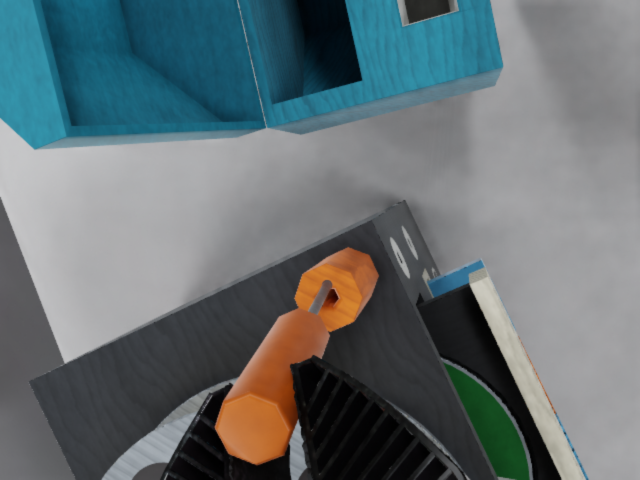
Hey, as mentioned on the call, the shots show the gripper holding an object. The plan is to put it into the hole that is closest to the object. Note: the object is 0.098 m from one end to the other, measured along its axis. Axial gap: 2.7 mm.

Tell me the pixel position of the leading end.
(327, 283)

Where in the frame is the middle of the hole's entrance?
(327, 297)

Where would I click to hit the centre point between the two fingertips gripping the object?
(289, 406)

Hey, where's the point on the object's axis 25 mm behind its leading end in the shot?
(315, 307)

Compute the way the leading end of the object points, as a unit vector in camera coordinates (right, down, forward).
[0.15, -0.21, 0.97]

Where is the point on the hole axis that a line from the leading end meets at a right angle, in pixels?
(326, 299)

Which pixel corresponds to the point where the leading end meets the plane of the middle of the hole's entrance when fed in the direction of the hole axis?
(329, 282)

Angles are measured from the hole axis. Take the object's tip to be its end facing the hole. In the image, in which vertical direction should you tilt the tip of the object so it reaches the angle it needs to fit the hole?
Down

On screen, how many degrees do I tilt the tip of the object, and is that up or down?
6°, down

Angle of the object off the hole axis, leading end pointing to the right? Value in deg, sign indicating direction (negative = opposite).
-3

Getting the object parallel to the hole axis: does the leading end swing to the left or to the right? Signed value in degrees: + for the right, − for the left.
3

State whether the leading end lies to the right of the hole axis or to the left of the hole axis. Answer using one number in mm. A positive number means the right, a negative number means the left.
0.5

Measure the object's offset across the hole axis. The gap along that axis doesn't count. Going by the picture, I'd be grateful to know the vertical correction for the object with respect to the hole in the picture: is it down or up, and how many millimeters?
Down, 5.4 mm
